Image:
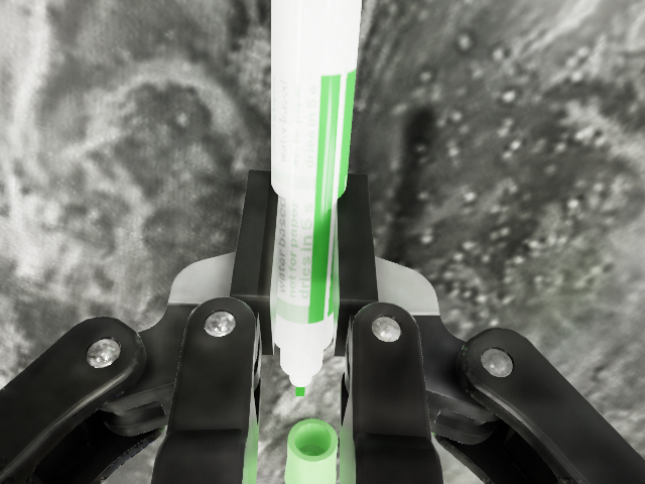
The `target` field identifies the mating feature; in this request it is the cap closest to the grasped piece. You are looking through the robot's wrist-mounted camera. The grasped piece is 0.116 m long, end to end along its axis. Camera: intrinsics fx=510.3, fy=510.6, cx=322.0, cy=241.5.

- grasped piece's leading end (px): (300, 392)
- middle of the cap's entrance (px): (312, 439)
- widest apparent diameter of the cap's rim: 37 px
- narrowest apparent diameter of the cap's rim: 33 px
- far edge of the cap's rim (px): (313, 423)
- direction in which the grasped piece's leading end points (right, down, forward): [-0.05, 0.84, 0.54]
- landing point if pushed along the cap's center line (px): (297, 451)
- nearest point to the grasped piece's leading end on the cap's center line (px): (316, 381)
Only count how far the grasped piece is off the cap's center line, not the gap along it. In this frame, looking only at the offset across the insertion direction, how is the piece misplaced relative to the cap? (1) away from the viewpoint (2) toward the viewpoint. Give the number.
2
